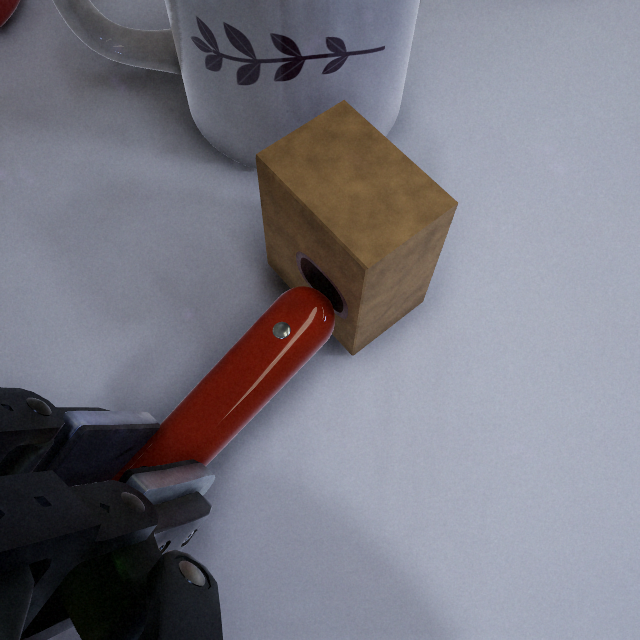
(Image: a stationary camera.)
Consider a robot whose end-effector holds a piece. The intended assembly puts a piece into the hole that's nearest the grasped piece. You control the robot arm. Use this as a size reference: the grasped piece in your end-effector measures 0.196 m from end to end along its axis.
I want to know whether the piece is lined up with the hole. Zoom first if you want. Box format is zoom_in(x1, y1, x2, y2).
zoom_in(90, 210, 420, 540)
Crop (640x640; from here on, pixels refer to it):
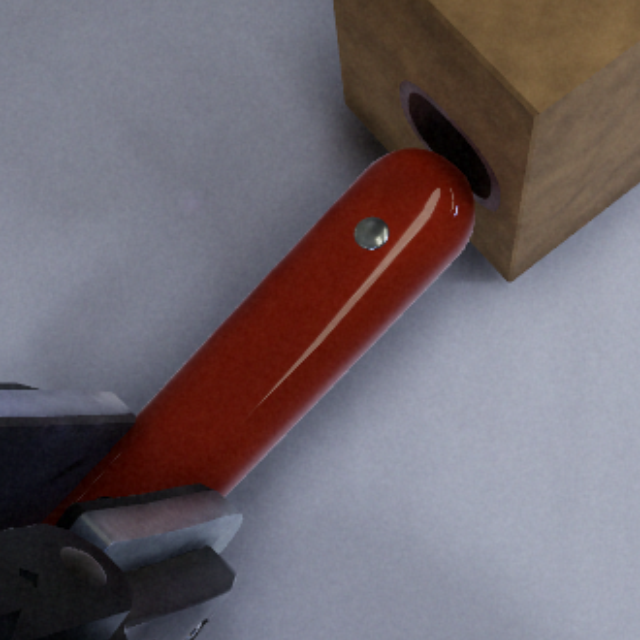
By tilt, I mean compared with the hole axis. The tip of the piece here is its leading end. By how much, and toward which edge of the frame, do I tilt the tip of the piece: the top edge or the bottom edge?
10° toward the bottom edge
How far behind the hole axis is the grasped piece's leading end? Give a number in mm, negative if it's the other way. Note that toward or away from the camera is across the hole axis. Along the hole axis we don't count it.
-1
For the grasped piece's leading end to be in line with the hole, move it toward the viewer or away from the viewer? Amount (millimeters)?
1 mm away
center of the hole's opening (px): [448, 146]
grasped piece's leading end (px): [454, 168]
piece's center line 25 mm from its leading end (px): [336, 292]
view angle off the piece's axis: 73°
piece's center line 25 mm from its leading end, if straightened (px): [315, 268]
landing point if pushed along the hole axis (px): [462, 161]
